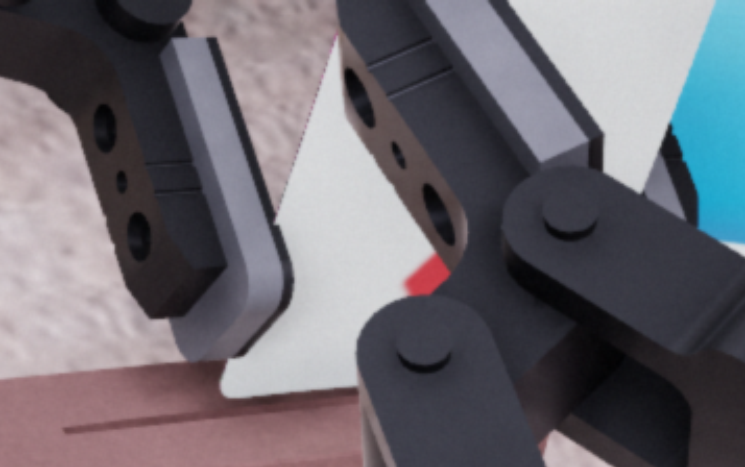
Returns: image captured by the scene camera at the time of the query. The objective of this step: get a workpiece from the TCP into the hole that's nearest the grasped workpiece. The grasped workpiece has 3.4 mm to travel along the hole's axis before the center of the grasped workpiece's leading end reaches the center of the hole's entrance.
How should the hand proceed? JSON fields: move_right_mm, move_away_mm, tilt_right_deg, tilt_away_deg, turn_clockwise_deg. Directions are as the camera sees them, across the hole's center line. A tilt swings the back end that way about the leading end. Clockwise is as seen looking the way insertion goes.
{"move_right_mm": -17.5, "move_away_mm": -10.7, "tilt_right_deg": -5, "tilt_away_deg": 6, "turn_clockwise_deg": 0}
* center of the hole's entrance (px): (256, 410)
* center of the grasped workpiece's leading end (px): (397, 381)
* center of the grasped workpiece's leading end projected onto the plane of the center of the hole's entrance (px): (392, 402)
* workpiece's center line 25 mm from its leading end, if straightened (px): (438, 219)
